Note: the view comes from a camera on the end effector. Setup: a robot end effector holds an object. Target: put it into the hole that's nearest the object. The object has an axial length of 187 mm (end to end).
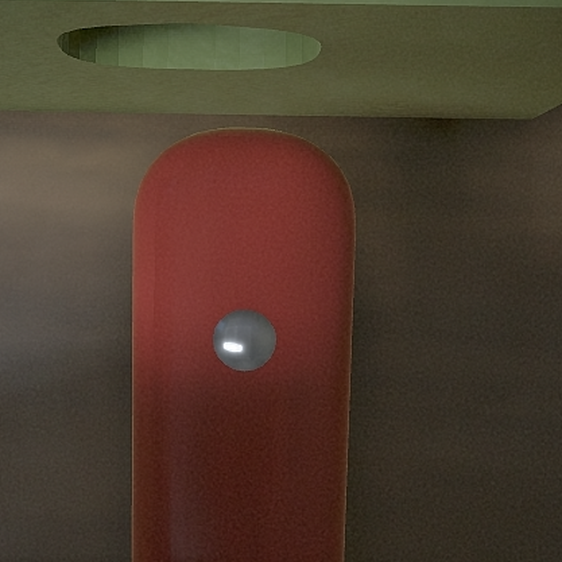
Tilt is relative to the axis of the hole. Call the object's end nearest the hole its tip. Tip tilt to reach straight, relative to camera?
4° toward the camera.

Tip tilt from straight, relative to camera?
4° away from the camera.

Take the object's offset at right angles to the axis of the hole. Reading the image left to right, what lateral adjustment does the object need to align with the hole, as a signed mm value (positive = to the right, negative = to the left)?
-4 mm

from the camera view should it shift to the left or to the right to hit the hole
to the left

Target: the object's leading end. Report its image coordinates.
(245, 131)

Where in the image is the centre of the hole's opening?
(189, 49)

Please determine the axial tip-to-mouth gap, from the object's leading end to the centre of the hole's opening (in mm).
6 mm

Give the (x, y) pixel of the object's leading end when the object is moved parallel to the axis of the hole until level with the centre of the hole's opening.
(247, 49)

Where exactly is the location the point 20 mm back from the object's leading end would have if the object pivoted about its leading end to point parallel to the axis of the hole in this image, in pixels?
(241, 396)
